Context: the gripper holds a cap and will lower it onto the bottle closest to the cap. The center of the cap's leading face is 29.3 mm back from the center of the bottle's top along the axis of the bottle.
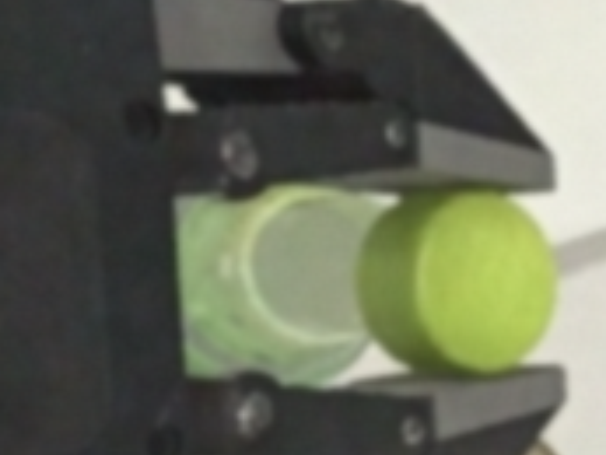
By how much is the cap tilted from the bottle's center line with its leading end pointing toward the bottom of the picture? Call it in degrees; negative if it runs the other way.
-1
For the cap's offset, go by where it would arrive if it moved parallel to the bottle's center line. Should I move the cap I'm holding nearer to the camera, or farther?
I should move it farther.
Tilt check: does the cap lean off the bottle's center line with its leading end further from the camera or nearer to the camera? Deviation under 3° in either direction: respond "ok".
nearer
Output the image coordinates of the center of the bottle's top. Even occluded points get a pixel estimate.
x=356, y=264
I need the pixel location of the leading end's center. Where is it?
x=439, y=283
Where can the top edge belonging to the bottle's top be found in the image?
x=349, y=193
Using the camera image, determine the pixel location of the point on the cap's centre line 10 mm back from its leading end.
x=484, y=281
